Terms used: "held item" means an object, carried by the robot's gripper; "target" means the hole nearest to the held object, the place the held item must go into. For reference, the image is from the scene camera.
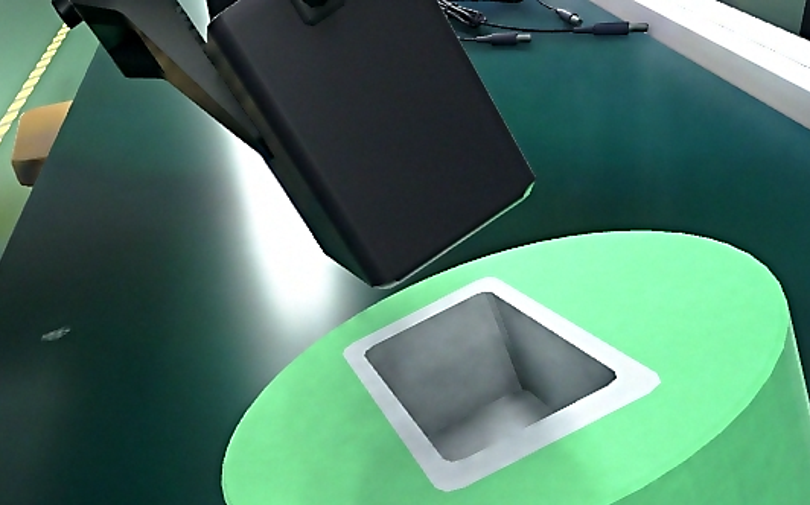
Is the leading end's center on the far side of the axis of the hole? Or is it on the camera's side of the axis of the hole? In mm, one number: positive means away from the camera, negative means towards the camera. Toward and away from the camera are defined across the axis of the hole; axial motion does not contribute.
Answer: 0
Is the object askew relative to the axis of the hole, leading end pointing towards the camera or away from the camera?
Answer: Towards
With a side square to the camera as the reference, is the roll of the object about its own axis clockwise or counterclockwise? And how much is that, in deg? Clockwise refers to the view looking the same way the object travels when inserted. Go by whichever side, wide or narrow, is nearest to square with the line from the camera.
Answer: 10° counterclockwise
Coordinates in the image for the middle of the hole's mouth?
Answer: (471, 362)
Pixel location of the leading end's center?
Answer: (417, 229)
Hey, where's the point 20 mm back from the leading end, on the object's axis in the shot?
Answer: (350, 119)
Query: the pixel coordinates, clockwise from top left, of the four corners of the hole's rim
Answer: (361, 351), (486, 288), (624, 377), (449, 466)
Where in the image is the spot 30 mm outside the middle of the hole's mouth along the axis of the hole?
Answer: (406, 204)
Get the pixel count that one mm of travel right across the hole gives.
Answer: 5.9
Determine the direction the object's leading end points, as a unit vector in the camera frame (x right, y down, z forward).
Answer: [0.54, 0.80, 0.26]
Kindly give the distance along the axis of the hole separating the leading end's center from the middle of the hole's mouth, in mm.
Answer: 26
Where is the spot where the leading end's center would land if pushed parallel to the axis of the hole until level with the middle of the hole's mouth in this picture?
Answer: (470, 362)
